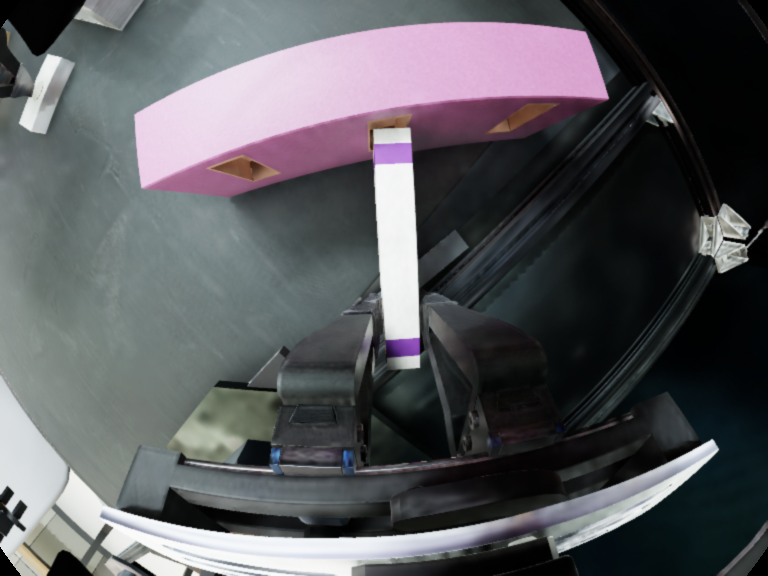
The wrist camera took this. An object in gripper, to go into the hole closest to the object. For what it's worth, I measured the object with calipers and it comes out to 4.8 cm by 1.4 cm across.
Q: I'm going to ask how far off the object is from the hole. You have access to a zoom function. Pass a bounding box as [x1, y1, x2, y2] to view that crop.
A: [260, 70, 610, 420]
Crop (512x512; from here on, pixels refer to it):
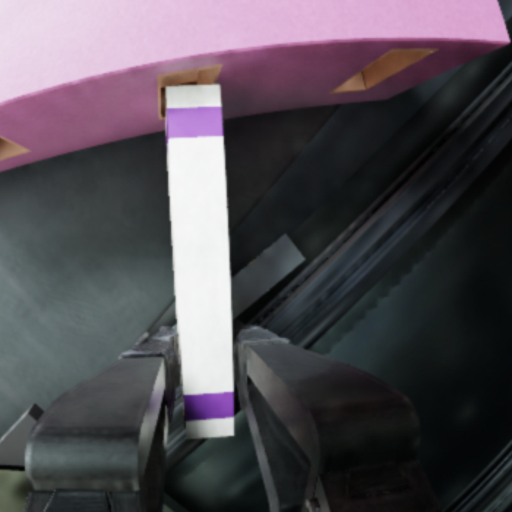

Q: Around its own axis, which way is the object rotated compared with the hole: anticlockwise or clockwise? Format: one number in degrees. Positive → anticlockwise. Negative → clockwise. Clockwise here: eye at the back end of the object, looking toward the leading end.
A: 0.3

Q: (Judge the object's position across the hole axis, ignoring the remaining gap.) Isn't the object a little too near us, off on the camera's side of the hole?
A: No

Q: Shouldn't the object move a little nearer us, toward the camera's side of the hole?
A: Yes

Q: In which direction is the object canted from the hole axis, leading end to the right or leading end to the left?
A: right

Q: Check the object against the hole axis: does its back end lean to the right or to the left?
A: left

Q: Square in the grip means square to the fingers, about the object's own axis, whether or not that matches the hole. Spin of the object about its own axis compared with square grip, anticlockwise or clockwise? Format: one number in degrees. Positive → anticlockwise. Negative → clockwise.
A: -0.1

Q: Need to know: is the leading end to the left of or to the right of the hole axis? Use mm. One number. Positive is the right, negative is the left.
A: 0

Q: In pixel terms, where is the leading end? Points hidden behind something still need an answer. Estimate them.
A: (188, 105)

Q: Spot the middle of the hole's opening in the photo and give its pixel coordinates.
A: (185, 96)

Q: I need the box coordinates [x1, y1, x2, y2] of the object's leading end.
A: [165, 84, 220, 120]

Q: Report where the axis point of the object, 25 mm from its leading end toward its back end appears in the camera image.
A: (192, 185)

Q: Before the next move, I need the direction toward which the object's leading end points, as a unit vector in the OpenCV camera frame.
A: [-0.06, -0.97, -0.23]

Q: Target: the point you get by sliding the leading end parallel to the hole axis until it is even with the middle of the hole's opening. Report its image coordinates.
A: (186, 98)

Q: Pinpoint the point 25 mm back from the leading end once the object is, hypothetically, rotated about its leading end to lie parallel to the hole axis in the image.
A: (205, 183)

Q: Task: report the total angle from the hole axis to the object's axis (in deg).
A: 8.7
